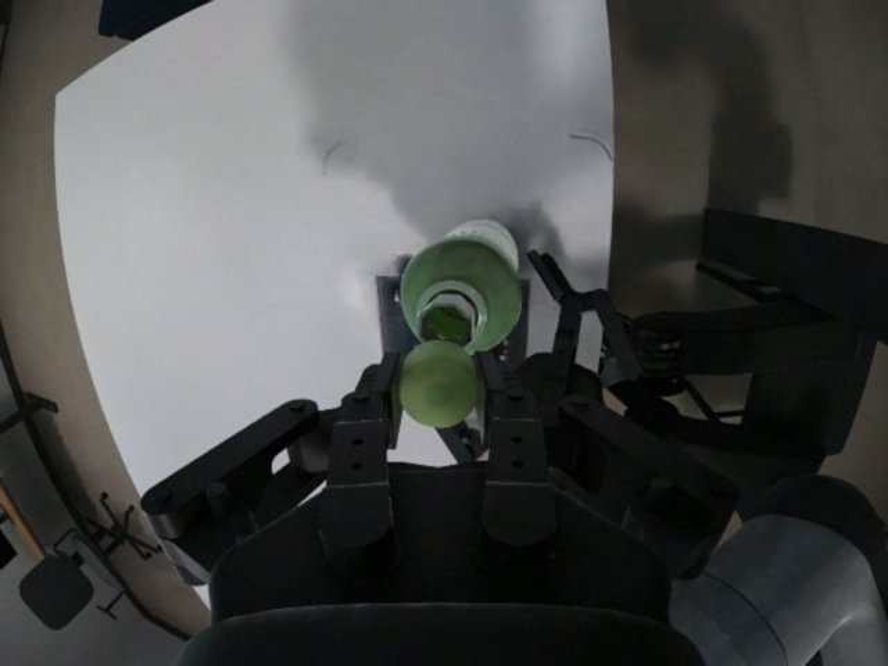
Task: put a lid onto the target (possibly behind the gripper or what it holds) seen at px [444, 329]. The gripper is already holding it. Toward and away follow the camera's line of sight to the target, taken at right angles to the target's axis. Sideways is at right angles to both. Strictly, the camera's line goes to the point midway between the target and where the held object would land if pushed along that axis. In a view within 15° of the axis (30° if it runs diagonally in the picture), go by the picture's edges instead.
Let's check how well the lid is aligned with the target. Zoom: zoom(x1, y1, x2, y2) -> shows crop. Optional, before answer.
zoom(330, 280, 510, 460)
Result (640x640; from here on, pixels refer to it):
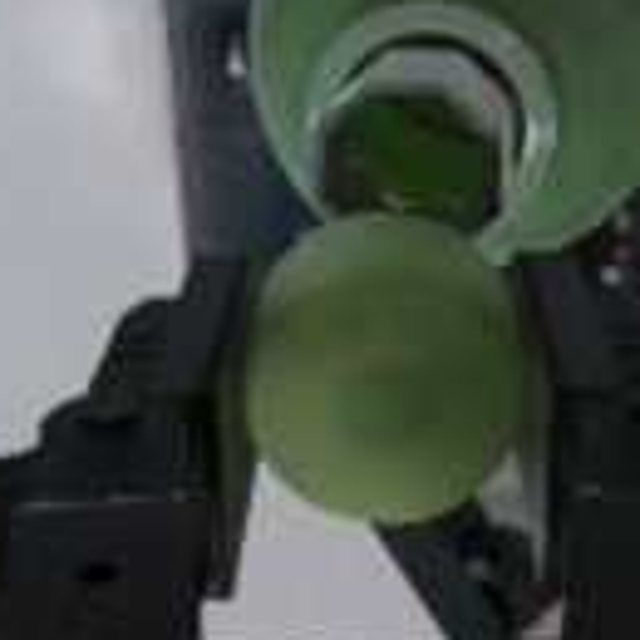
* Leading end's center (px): (385, 336)
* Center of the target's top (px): (406, 173)
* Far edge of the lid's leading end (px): (338, 444)
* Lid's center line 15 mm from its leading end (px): (384, 394)
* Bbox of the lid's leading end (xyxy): [255, 212, 515, 452]
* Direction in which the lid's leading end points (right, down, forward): [-0.01, -0.29, 0.96]
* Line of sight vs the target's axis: 21.4 degrees
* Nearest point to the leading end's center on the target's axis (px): (385, 216)
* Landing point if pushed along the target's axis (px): (406, 286)
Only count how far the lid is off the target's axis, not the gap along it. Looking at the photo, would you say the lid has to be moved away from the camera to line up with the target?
No
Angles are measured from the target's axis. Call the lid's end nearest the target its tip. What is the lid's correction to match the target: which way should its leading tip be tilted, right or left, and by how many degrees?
Right, 7.8 degrees
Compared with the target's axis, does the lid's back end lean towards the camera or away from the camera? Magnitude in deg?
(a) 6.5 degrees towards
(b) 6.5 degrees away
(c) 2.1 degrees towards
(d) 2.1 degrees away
a
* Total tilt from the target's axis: 10.1 degrees
